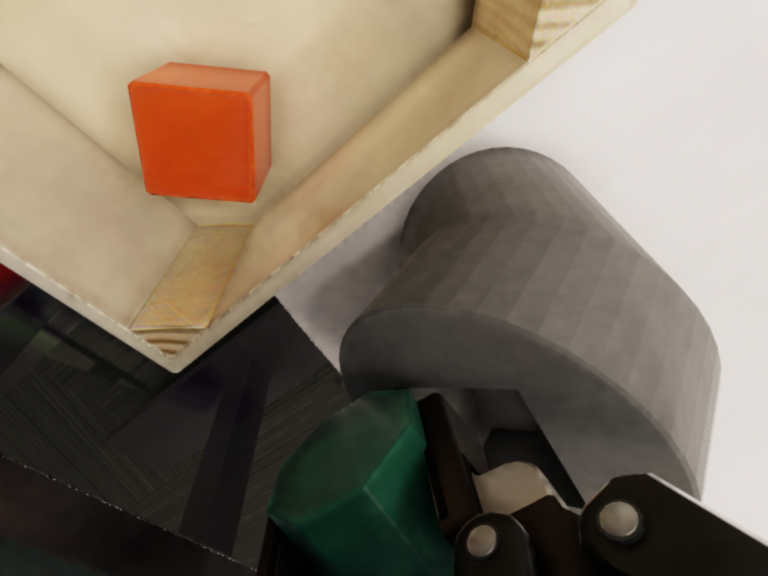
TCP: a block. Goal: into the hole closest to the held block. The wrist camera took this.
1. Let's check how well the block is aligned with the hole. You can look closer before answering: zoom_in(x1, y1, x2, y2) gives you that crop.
zoom_in(230, 126, 680, 576)
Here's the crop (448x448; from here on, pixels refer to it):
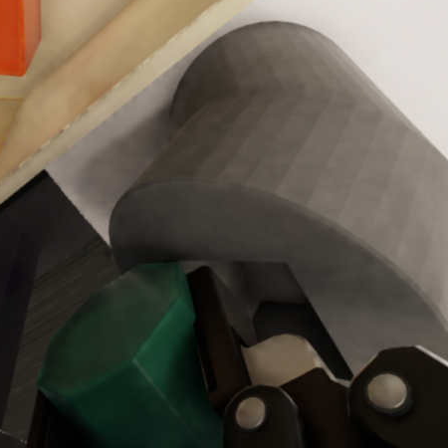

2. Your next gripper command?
Swing the block's tail end 5° right, pivoting on its leading end. Turn it 7° clockwise, as seen from its tail end. Move the block 0.0109 m right and 0.0007 m away from the camera. Then guide it straight in.

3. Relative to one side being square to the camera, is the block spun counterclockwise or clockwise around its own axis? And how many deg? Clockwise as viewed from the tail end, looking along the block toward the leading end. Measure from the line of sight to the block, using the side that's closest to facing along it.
34° clockwise
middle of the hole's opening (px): (254, 317)
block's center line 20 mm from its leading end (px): (154, 388)
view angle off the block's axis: 65°
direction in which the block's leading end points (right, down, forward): [0.59, -0.56, 0.57]
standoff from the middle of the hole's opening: 0.0090 m
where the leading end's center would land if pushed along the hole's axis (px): (217, 293)
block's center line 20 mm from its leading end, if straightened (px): (160, 392)
